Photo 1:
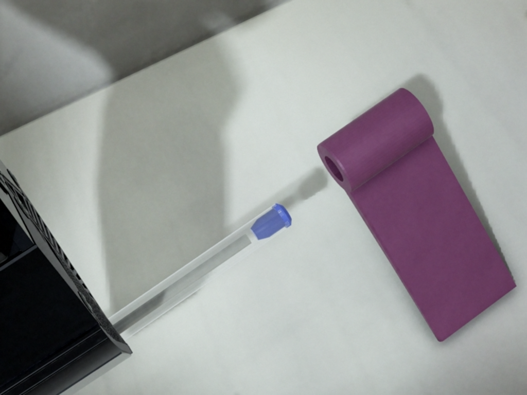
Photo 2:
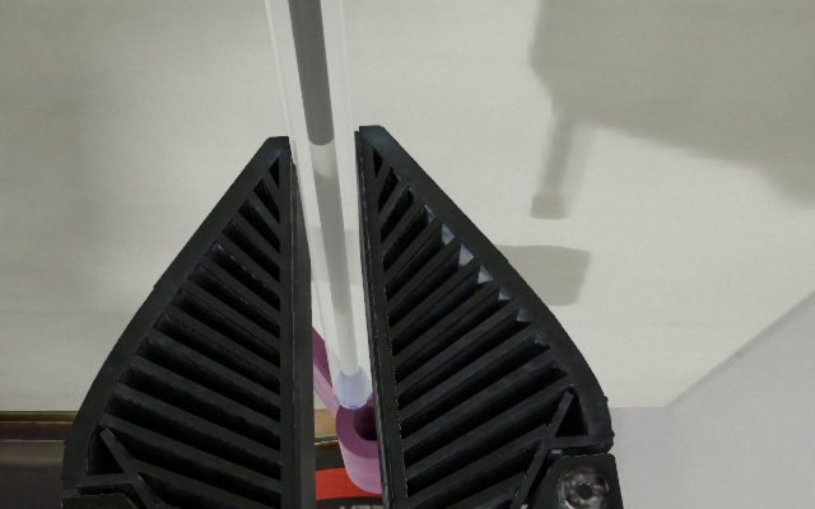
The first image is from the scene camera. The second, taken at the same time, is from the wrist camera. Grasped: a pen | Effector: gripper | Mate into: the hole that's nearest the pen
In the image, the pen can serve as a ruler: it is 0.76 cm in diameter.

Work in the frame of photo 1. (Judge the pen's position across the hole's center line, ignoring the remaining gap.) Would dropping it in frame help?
No
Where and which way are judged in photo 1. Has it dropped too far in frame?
Yes
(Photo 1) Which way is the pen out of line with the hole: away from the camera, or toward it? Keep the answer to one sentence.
It is out of line toward the camera.
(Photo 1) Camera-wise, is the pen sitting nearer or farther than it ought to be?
nearer
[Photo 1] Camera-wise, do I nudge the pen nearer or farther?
farther
